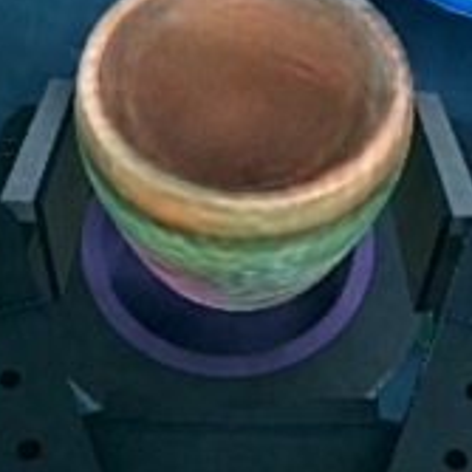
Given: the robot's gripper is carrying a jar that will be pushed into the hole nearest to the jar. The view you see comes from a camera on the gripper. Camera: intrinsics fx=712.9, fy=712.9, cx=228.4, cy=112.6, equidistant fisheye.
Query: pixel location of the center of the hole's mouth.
(228, 233)

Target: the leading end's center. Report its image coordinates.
(239, 220)

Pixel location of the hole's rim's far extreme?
(234, 128)

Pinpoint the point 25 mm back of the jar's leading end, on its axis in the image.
(241, 157)

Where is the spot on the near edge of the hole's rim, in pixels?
(220, 356)

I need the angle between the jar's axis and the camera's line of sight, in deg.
30°

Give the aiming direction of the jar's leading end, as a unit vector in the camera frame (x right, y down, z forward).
[-0.01, 0.62, 0.78]

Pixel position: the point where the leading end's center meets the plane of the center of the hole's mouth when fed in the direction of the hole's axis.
(238, 235)

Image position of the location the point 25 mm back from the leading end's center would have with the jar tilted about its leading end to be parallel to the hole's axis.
(243, 161)

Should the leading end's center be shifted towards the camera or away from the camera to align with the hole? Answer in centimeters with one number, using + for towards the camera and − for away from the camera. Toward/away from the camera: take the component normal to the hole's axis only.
-0.03

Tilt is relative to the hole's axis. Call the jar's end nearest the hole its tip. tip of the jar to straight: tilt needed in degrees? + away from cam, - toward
+2°

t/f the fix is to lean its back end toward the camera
true

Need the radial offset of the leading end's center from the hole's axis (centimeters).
0.24 cm
